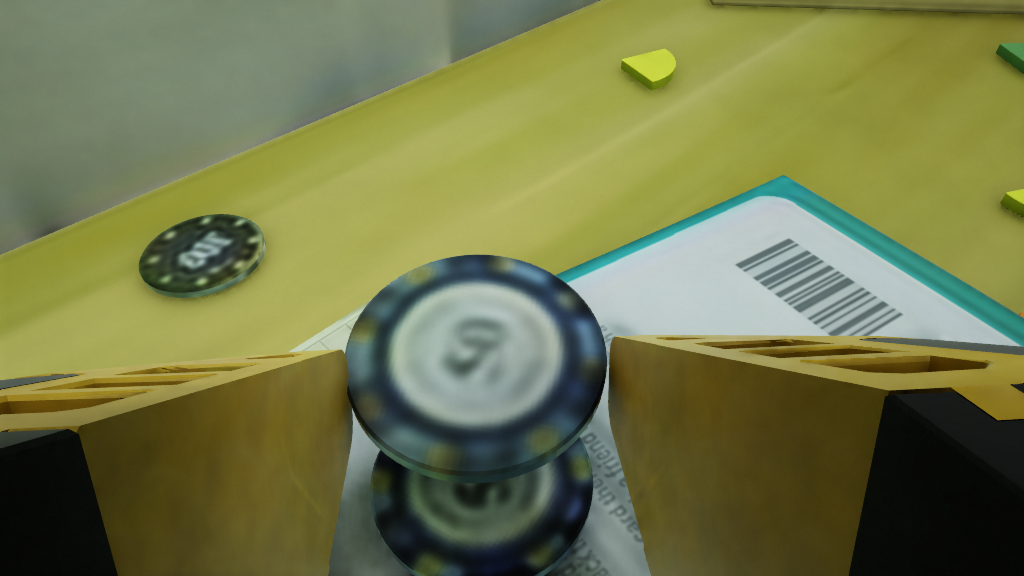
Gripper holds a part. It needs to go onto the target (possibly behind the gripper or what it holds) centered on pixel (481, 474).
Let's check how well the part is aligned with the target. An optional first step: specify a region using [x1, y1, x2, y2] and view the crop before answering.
[340, 96, 820, 576]
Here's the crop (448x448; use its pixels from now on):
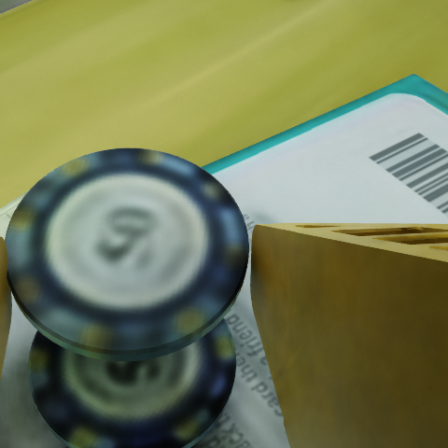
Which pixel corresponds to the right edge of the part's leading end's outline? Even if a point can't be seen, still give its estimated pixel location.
[245, 238]
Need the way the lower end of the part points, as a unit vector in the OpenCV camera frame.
[-0.01, 0.63, 0.78]
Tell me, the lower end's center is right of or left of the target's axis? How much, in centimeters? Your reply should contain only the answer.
Right, 0.06 cm
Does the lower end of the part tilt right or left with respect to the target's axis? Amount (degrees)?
Left, 1 degree
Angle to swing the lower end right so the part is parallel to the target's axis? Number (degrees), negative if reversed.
1
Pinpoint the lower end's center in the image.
[127, 247]
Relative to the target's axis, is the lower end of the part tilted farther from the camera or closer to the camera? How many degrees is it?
Farther, 7 degrees
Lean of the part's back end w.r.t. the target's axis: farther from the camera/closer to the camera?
Closer
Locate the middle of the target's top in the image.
[132, 352]
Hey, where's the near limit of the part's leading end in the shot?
[136, 362]
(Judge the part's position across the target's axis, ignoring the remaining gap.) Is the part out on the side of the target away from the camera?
Yes
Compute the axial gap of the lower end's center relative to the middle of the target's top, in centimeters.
2.65 cm
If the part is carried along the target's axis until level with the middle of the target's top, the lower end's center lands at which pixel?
[133, 333]
